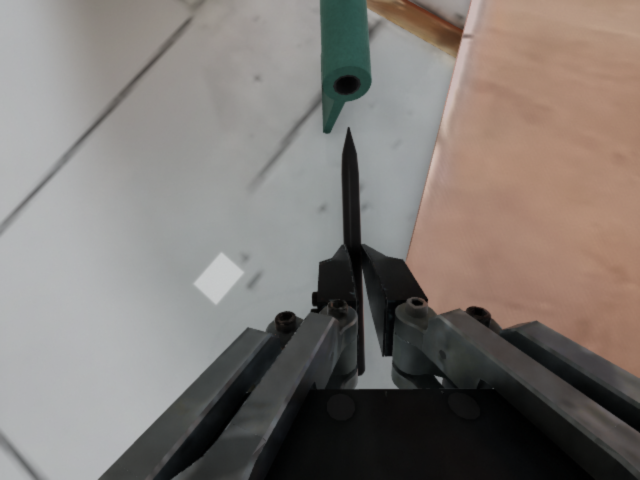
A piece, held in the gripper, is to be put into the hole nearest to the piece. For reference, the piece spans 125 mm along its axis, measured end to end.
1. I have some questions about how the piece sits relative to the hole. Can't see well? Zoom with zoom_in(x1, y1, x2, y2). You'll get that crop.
zoom_in(270, 30, 430, 190)
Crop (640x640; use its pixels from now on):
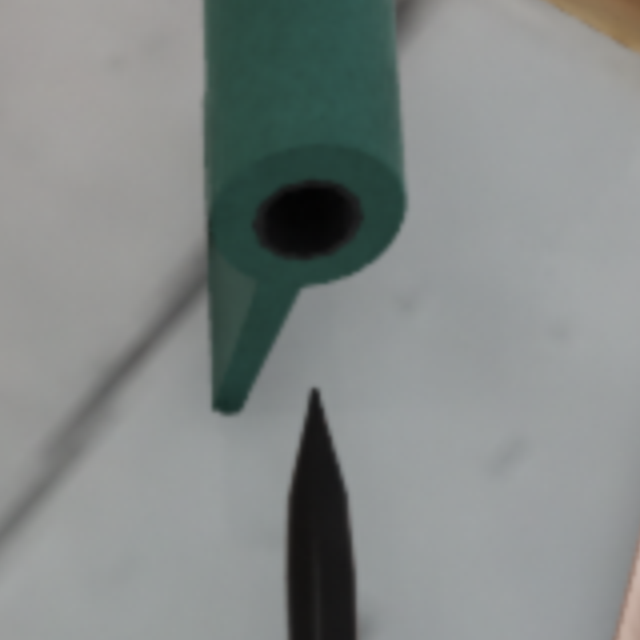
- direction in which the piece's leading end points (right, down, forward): [-0.03, -1.00, 0.01]
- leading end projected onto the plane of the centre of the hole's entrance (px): (306, 231)
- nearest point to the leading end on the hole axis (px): (315, 381)
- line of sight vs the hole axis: 51°
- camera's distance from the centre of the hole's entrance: 16.0 cm
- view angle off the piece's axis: 67°

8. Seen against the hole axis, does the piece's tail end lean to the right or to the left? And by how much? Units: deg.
left, 1°
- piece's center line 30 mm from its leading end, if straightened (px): (325, 612)
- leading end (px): (314, 389)
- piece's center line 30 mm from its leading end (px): (321, 623)

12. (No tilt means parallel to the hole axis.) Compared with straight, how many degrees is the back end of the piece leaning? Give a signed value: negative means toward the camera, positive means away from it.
+9°

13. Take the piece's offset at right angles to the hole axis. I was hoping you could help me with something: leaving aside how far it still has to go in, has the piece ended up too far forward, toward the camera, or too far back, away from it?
back
